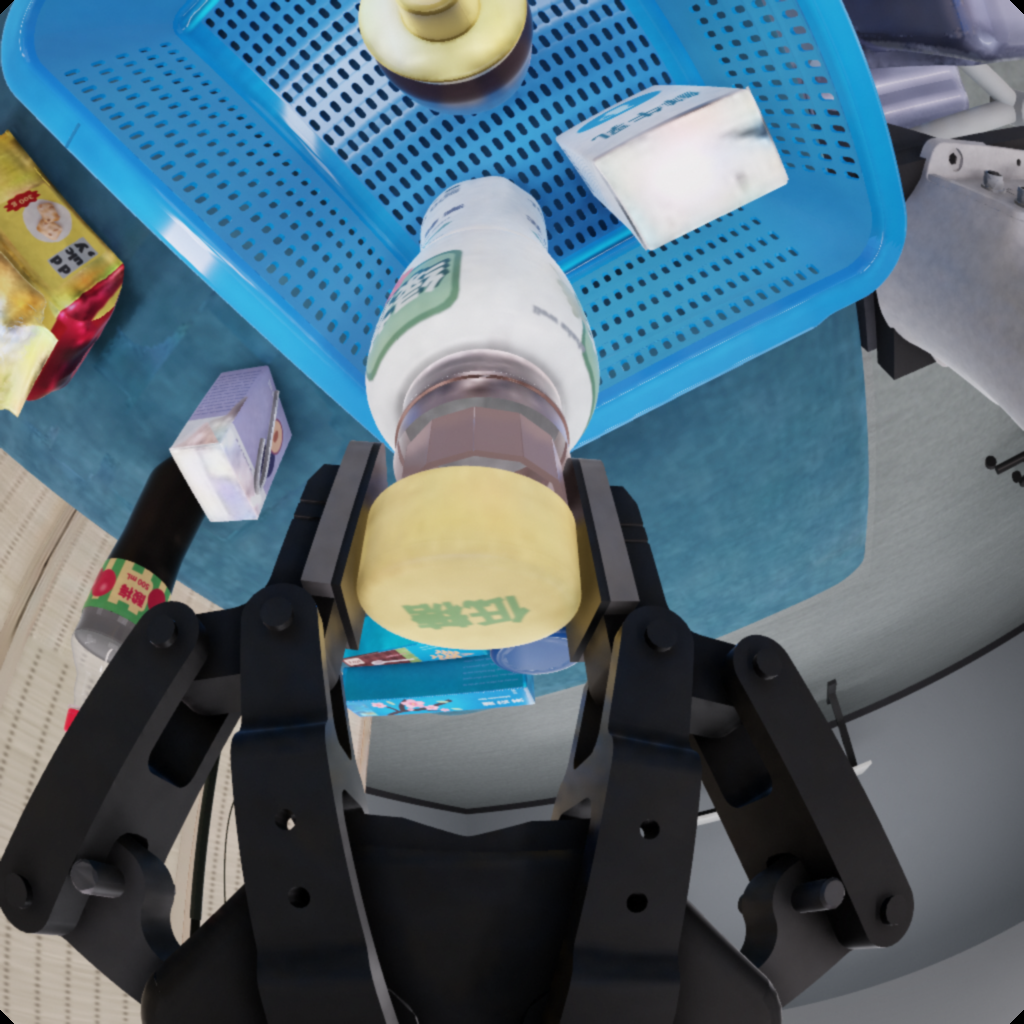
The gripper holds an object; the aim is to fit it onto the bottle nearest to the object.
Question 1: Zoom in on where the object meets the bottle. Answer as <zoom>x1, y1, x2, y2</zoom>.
<zoom>280, 360, 630, 710</zoom>
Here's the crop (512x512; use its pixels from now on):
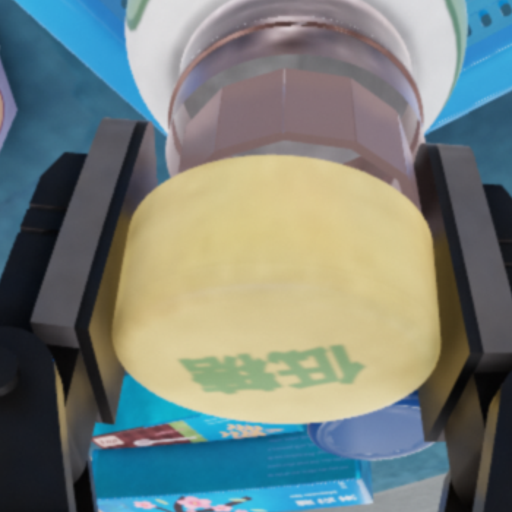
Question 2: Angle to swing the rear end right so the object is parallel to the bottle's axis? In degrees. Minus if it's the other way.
+1
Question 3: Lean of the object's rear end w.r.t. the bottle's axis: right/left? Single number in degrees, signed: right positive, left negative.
-1
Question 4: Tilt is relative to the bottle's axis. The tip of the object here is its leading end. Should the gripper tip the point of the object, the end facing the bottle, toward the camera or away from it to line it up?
Away from it
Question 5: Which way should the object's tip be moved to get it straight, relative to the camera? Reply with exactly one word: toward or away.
away
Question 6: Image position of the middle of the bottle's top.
(296, 228)
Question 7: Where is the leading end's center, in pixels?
(279, 255)
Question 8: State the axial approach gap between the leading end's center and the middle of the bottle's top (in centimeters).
0.5 cm
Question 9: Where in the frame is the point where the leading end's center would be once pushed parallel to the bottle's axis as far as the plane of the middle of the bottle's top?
(280, 229)
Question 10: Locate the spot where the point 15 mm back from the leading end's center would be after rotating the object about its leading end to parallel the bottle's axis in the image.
(278, 350)
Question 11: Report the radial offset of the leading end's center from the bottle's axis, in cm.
0.2 cm
